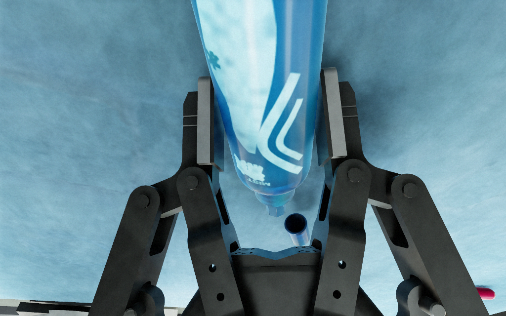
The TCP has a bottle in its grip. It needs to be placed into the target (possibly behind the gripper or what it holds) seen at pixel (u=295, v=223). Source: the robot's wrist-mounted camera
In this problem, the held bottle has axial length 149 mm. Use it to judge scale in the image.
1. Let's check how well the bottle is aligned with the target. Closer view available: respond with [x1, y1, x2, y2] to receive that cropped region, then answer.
[220, 160, 320, 260]
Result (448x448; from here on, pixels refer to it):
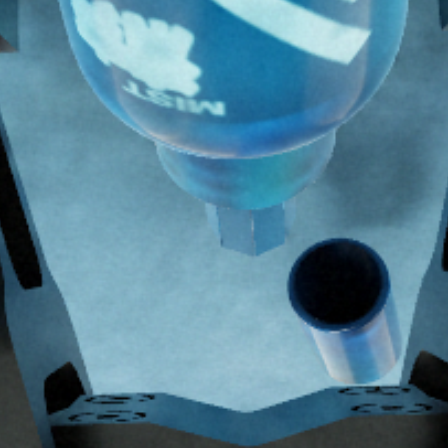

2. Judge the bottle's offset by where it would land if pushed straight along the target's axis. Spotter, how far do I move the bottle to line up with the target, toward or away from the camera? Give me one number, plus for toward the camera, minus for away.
-1 mm

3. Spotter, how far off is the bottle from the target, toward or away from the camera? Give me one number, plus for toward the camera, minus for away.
+1 mm

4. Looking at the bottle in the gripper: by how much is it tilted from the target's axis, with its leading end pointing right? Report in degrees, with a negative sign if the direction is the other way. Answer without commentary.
-8.8

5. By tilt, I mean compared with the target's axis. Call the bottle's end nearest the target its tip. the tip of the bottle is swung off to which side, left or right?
left

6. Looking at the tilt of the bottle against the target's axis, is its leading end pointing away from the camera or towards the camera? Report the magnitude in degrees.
away, 3.3°

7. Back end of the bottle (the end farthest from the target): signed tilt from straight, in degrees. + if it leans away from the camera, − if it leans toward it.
-3.3°
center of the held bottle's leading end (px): (251, 216)
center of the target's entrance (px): (337, 282)
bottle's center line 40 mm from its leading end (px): (239, 65)
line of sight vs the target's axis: 27.4°
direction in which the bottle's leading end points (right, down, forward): [0.11, 0.63, 0.77]
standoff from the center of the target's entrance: 31 mm
